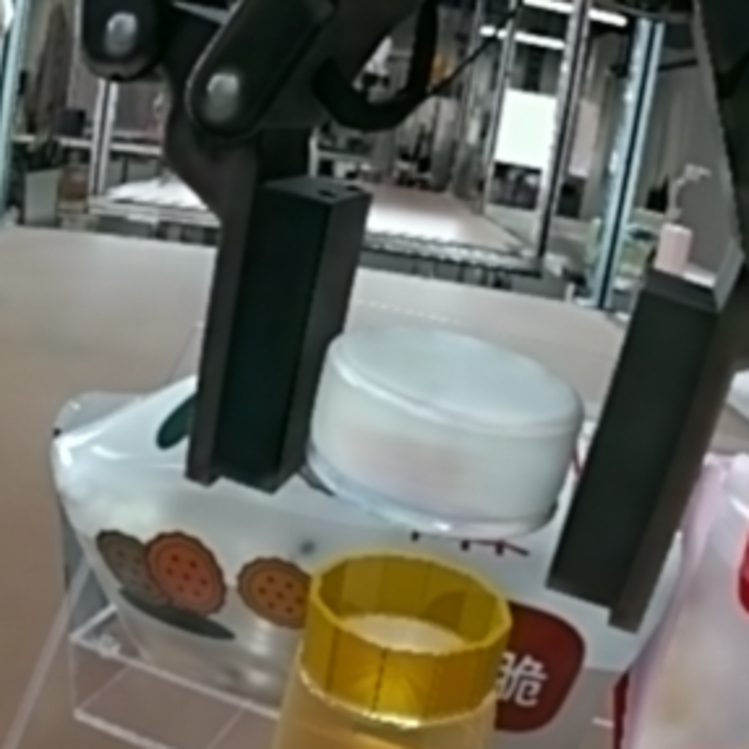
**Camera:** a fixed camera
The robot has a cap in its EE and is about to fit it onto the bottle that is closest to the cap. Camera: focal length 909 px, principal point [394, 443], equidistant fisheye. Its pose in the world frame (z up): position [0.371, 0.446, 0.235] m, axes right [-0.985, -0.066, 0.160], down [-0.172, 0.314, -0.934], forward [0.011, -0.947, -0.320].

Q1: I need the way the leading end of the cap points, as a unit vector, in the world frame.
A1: [0.06, -0.08, -1.00]

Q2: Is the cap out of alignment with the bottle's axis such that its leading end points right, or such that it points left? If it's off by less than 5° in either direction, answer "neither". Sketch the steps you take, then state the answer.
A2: Leading end at [433, 473]
10 mm back along its center line: [448, 413]
If it were straight, that would be at [444, 410]
The difference has a component of 4.4 px right
At about 6.81 px/mm, that's 4.4 / 6.81 = 0.6 mm
Its top leans asin(0.6 / 10) = 3° that way, so its leading end points left
Answer: neither

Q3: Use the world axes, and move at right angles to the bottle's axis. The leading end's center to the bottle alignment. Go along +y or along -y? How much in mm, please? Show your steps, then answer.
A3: Move right ≈ 0.2 mm, along [-1.00, 0.04, 0.00]
Move farther from the camera ≈ 0.5 mm, along [-0.04, -1.00, 0.00]
y: 0.2 × 0.04 + 0.5 × -1.0 = -0.5 mm
Answer: 0.5 mm -y

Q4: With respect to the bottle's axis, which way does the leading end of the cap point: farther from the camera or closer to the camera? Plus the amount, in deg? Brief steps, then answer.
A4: If it were straight, the cap would be seen about 70° from end-on
It's seen about 66° from end-on
Its top leans 70 - 66 = 4° closer to the camera, so its leading end points farther from the camera
Answer: 4° farther
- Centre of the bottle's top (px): [410, 597]
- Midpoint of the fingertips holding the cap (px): [415, 538]
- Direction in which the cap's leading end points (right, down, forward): [-0.21, 0.89, 0.39]
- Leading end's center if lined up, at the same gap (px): [434, 472]
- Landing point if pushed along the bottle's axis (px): [409, 599]
